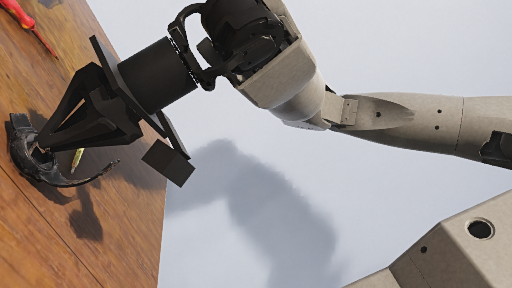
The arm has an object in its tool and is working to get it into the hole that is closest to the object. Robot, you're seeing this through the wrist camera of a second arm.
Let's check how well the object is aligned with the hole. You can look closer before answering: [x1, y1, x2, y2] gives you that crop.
[10, 100, 110, 200]
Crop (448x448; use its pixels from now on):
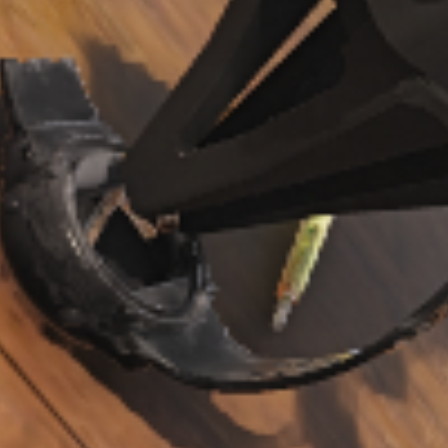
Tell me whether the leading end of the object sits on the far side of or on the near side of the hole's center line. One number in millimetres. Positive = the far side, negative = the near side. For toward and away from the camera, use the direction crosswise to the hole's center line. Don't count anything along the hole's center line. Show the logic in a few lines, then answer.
Leading end at [143, 193], hole at [138, 231]
Gap along the axis ≈ 3.7 mm
Pushed straight in, it lands at [127, 201]
Its miss has a component of 6.7 px to the far side
Scale that way ≈ 2.47 px/mm
Offset = 6.7 / 2.47 = 2.7 mm
Final answer: 2.7
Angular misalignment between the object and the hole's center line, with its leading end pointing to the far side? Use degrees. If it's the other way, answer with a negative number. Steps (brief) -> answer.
If it were straight, the object would be seen about 63° from end-on
It's seen about 59° from end-on
Its rear end leans 63 - 59 = 4° to the near side, so its leading end points to the far side
Final answer: 4
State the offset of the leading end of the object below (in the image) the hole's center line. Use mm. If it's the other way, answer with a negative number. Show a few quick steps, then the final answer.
Leading end at [143, 193], hole at [138, 231]
Gap along the axis ≈ 3.7 mm
Pushed straight in, it lands at [127, 201]
Its miss has a component of 32.0 px toward the top of the picture
Scale that way ≈ 4.84 px/mm
Offset = 32.0 / 4.84 = 6.6 mm
Final answer: -6.6
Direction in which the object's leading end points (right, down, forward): [-0.95, 0.31, 0.06]
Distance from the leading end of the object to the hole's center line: 7.1 mm
